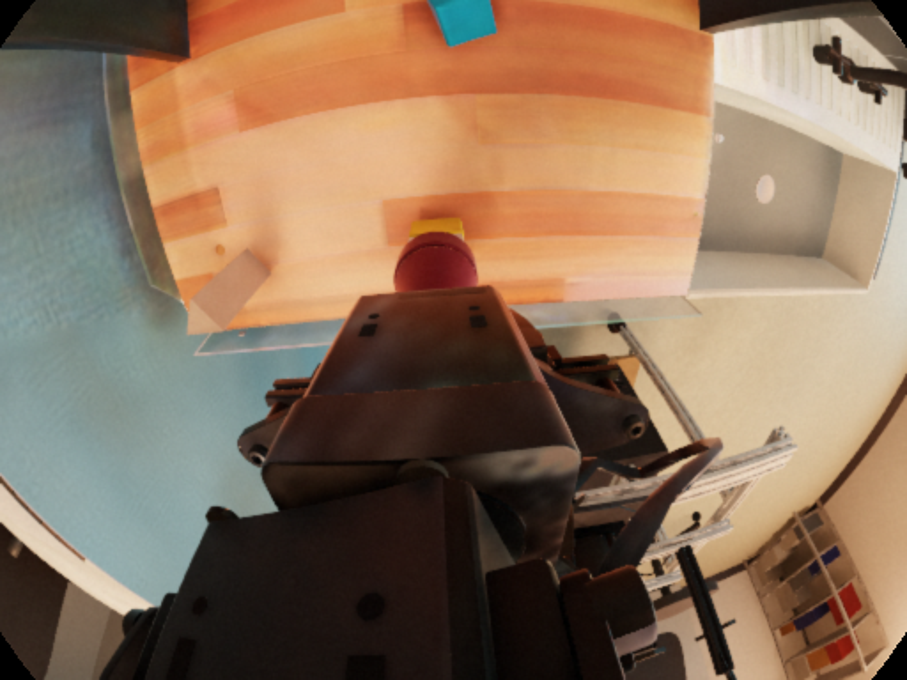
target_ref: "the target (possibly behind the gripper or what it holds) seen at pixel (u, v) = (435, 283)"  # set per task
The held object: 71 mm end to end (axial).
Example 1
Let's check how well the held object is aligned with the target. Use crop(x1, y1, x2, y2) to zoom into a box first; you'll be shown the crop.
crop(370, 230, 550, 410)
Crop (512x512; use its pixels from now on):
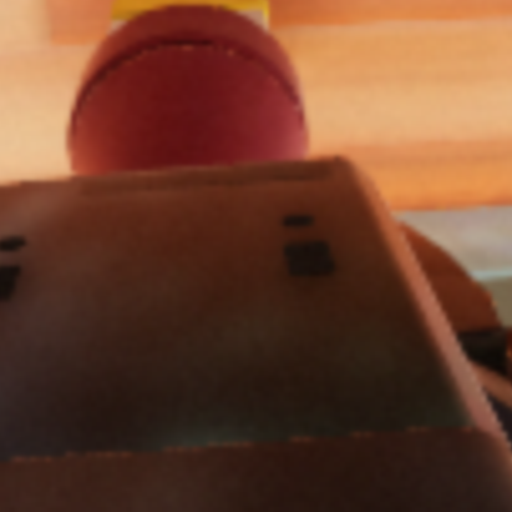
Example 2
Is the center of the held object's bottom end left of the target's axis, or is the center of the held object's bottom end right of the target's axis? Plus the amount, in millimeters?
0.2 mm right
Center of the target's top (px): [187, 149]
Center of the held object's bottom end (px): [188, 153]
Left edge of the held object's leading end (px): [72, 154]
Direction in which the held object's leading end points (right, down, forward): [-0.05, -0.53, 0.85]
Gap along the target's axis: 1.3 mm
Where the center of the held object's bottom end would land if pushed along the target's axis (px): [188, 150]
